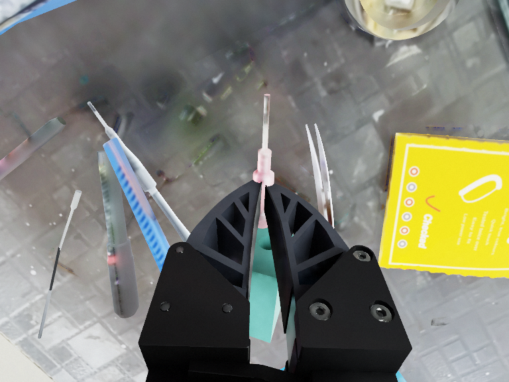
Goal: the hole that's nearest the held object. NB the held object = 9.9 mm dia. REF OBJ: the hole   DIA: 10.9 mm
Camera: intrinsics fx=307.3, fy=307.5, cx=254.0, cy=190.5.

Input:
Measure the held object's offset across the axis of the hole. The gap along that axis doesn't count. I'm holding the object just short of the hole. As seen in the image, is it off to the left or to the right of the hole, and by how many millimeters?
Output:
To the left, 4 mm

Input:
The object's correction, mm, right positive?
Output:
4 mm

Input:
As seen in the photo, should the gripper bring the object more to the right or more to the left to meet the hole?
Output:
It should bring it more to the right.

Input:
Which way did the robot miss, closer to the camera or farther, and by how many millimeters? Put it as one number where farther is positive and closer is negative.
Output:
-3 mm

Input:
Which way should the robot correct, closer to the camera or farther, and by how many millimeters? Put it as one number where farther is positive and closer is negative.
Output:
+3 mm

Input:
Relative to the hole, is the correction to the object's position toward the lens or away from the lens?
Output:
Away from the lens
